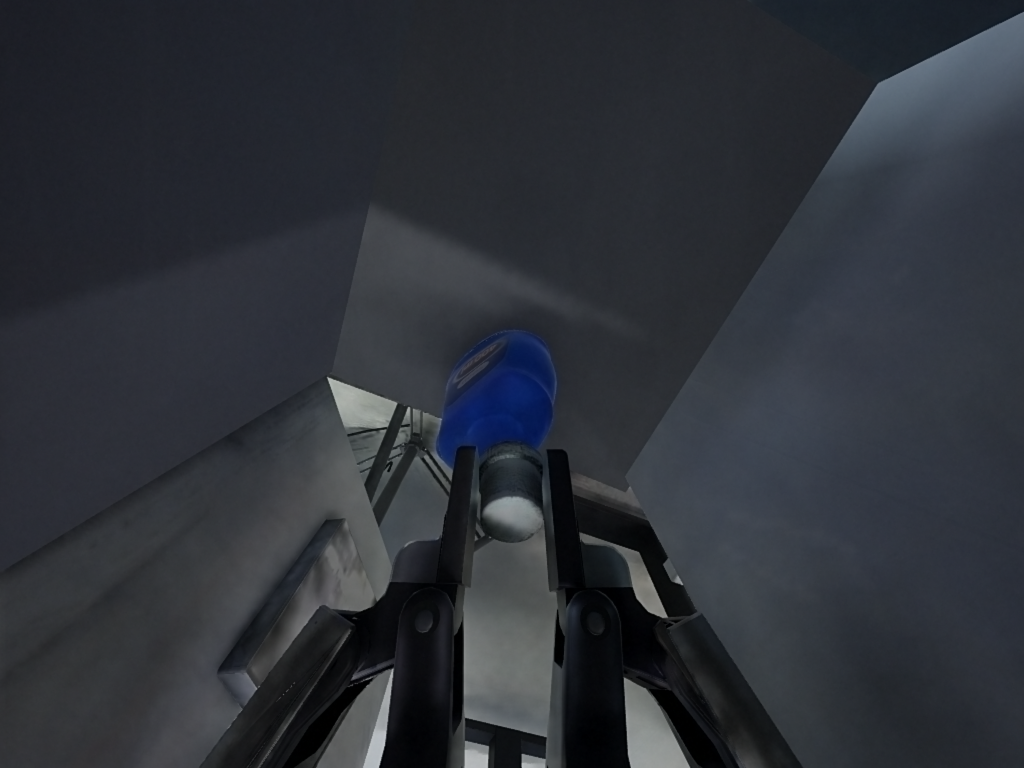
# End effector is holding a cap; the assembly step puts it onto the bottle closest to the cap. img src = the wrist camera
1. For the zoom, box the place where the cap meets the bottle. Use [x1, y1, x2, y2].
[410, 390, 570, 550]
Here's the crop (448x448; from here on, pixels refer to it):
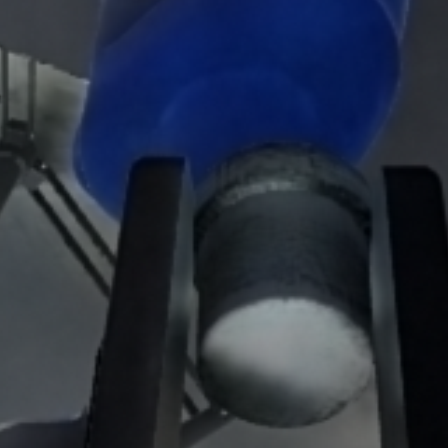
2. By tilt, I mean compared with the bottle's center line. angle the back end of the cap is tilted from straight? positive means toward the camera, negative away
-3.3°
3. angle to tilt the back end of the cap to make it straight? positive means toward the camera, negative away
+3.3°
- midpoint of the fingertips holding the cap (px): [283, 196]
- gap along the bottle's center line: 8.6 mm
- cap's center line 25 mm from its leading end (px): [285, 369]
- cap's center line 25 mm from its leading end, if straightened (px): [282, 359]
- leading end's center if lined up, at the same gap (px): [213, 218]
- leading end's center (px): [283, 219]
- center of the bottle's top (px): [218, 182]
